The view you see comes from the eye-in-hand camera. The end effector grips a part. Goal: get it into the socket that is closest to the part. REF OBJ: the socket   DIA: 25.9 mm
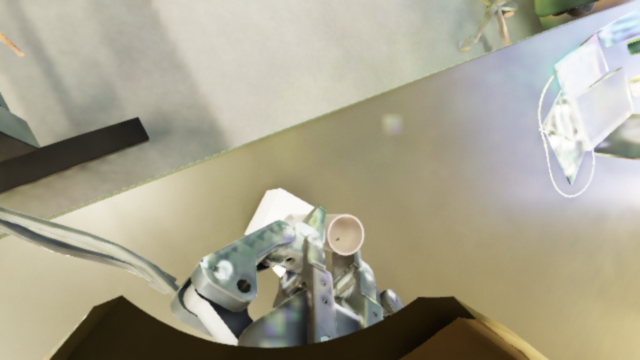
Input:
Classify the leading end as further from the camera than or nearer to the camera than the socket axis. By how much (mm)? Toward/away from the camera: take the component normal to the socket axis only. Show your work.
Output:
Leading end at (303, 227), socket at (294, 226)
Gap along the axis ≈ 30.4 mm
Pushed straight in, it lands at (291, 226)
Its miss has a component of 2.7 px nearer to the camera
Scale that way ≈ 0.95 px/mm
Offset = 2.7 / 0.95 = 2.8 mm
So: Nearer, 2.8 mm
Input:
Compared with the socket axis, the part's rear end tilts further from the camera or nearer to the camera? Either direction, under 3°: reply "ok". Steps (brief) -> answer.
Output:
Leading end at (303, 227)
50 mm back along its center line: (323, 231)
If it were straight, that would be at (330, 232)
The difference has a component of 6.9 px nearer to the camera
At about 1.21 px/mm, that's 6.9 / 1.21 = 5.7 mm
Its rear end leans asin(5.7 / 50) = 7° that way, so its leading end points further from the camera
So: Nearer
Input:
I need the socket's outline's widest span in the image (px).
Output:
27 px
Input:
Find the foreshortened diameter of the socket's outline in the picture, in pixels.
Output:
24 px
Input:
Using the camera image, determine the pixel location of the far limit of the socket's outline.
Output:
(305, 228)
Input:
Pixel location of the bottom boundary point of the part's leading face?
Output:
(301, 241)
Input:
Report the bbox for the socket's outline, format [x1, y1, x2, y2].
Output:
[281, 213, 306, 239]
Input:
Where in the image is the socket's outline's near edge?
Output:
(281, 224)
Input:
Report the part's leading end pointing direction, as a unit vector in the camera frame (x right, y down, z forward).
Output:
[-0.34, 0.11, 0.93]
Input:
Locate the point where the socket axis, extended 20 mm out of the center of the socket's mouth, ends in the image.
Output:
(302, 227)
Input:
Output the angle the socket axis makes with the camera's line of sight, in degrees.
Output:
22°
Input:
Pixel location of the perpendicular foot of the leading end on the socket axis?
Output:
(306, 228)
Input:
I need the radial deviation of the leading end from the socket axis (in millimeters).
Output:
2.9 mm
